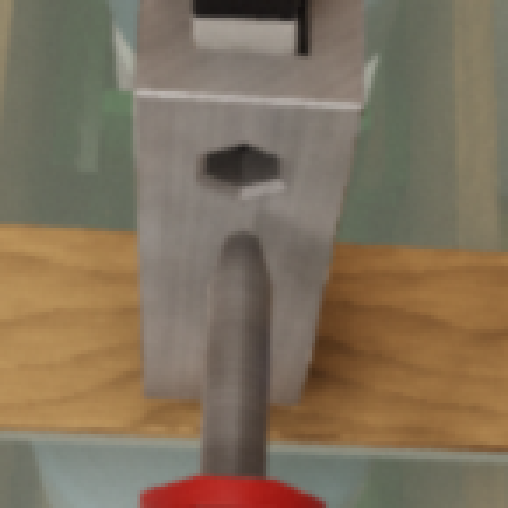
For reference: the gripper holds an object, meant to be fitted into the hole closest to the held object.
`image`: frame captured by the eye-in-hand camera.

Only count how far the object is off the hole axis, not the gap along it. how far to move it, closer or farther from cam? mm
closer, 5 mm

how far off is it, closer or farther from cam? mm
farther, 5 mm

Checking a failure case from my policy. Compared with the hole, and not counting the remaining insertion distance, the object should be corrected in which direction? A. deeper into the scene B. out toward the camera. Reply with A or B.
B
